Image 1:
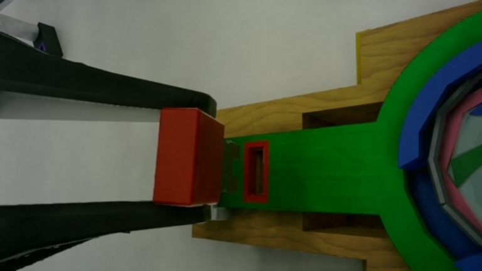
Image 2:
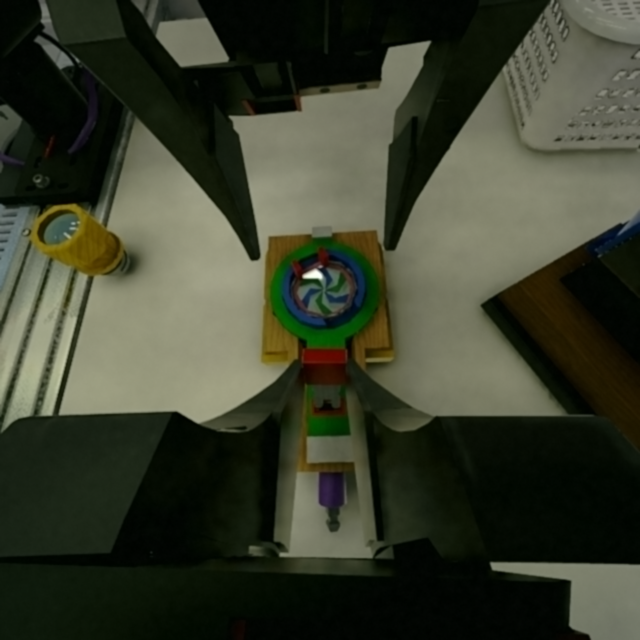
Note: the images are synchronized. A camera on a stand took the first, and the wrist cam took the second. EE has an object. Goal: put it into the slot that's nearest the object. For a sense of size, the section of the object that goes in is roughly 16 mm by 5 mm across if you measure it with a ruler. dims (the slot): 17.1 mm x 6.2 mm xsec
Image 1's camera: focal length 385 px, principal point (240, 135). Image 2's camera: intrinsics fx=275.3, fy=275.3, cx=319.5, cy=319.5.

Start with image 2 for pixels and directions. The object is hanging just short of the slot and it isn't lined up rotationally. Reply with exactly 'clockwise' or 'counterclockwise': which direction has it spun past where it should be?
clockwise
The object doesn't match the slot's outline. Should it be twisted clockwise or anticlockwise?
anticlockwise
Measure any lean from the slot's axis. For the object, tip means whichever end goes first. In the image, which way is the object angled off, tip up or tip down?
Tip down
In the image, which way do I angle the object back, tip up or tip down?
Tip up
